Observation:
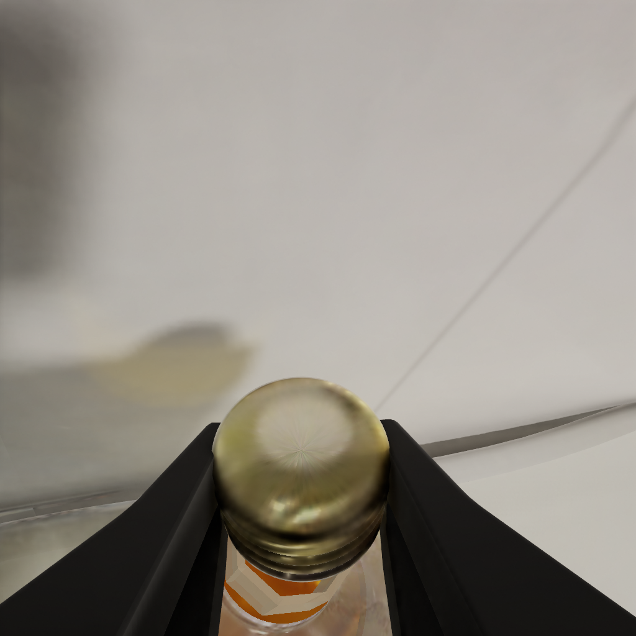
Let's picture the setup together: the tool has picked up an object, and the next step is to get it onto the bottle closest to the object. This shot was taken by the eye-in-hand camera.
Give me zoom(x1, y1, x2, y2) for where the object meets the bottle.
zoom(100, 316, 420, 636)
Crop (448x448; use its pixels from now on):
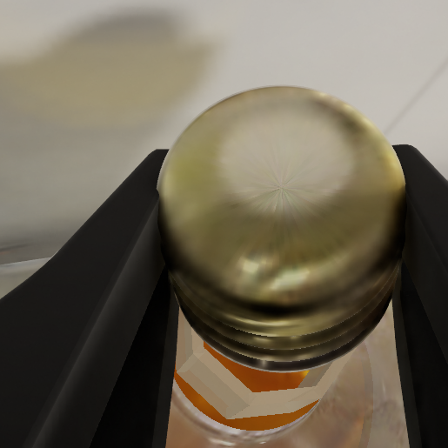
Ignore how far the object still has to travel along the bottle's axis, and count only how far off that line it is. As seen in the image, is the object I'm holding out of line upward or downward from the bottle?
upward
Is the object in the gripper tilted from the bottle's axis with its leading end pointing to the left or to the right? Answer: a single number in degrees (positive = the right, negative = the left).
13
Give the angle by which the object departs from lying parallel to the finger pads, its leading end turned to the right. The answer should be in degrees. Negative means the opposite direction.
-1
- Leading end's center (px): (284, 253)
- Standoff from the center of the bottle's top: 4 mm
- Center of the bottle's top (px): (276, 309)
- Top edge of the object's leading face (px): (285, 150)
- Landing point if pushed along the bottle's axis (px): (276, 262)
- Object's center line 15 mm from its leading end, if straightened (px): (316, 217)
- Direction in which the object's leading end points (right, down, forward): [-0.03, 0.59, 0.80]
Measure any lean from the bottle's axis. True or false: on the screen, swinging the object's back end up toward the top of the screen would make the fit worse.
True
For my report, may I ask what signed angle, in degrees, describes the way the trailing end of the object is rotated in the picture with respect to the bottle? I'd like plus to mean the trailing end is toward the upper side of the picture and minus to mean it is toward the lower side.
+5°
